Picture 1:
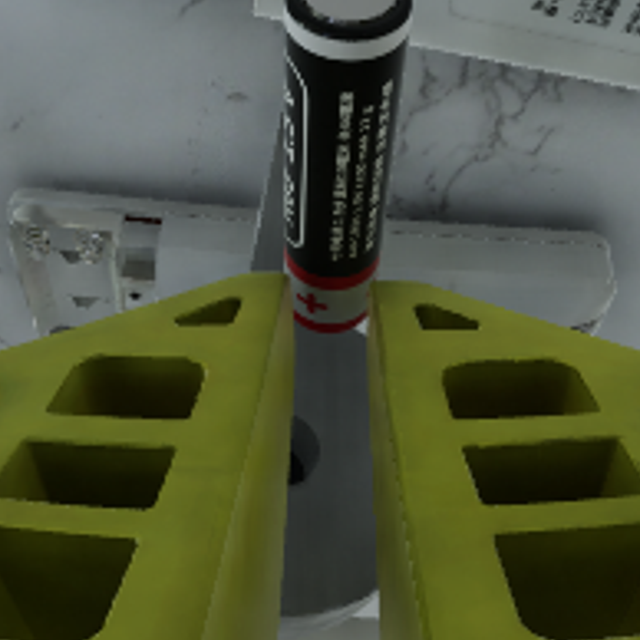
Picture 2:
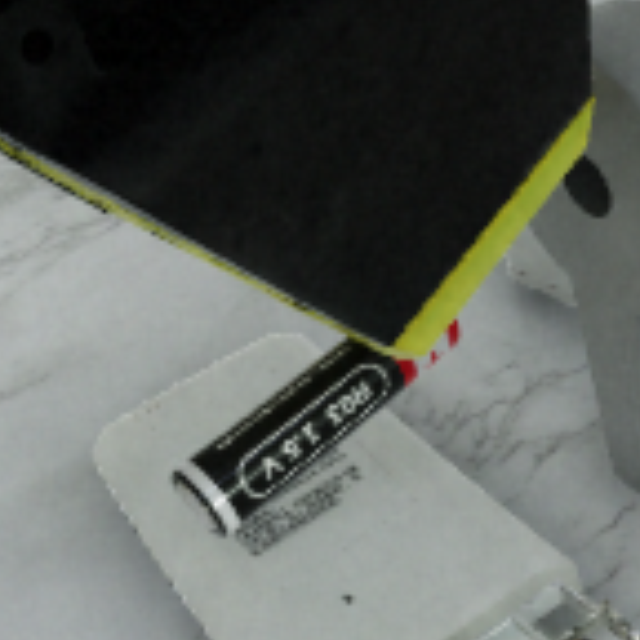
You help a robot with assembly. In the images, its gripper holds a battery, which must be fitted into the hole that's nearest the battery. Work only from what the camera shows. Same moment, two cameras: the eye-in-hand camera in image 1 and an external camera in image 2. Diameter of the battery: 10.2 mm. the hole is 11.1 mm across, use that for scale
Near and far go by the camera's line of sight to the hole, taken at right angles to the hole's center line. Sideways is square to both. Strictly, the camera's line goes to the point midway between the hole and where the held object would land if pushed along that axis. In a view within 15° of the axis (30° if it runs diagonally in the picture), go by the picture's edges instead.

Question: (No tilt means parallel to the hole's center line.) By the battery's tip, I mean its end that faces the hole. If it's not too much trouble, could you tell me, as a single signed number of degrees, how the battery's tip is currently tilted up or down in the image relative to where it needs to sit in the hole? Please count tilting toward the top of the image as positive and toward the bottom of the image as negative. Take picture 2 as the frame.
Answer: +6°
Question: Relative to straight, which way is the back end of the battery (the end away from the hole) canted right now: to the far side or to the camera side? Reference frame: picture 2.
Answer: Camera side
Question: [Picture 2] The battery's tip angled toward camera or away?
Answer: away
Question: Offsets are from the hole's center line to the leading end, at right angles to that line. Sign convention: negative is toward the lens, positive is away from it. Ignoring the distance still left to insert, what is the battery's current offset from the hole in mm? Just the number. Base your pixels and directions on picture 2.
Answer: 4.2
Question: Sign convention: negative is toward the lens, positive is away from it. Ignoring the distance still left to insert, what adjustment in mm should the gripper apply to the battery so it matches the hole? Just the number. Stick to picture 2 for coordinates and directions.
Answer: -4.2
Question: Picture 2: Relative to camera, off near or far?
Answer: Far
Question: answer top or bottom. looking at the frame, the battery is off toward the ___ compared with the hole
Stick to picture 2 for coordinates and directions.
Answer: bottom
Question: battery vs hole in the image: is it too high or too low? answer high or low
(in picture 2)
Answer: low
